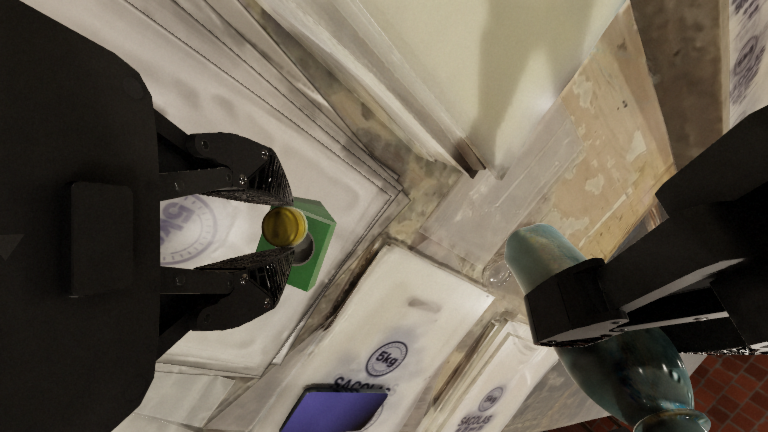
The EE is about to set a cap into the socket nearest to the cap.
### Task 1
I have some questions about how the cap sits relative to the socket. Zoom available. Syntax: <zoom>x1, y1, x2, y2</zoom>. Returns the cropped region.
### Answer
<zoom>240, 170, 370, 300</zoom>
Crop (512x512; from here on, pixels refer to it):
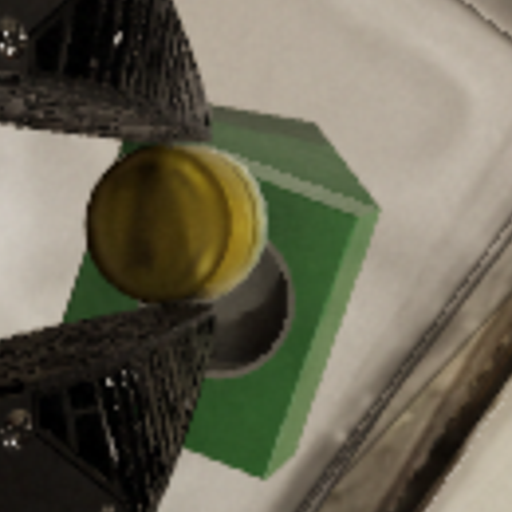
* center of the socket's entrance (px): (216, 298)
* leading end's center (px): (193, 223)
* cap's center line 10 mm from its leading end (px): (167, 224)
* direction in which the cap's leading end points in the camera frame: [0.12, 0.03, 0.99]
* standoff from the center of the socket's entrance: 14 mm
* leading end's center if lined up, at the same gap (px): (185, 310)
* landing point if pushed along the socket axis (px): (223, 217)
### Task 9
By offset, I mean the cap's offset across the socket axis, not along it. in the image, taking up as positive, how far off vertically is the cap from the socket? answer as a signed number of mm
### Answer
+15 mm
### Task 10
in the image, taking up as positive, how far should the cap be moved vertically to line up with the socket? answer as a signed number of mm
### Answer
-15 mm
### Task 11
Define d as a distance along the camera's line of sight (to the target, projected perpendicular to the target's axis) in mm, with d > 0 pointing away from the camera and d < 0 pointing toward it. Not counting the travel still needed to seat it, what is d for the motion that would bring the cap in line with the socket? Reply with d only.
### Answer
6
